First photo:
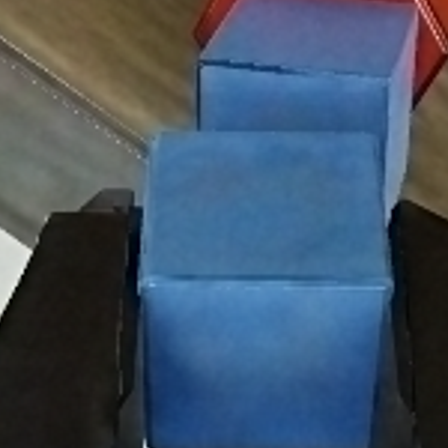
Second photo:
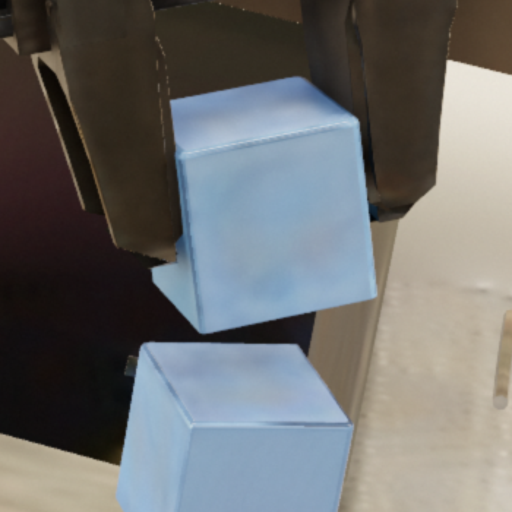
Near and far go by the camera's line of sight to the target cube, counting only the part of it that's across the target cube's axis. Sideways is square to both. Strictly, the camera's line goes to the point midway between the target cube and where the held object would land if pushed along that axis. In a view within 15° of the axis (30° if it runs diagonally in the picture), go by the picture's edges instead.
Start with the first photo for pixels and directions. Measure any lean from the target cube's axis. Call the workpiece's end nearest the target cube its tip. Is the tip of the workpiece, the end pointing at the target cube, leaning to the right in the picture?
No
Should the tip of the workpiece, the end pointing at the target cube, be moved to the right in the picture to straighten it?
Yes
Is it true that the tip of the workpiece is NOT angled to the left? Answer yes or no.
no
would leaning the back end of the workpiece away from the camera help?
no
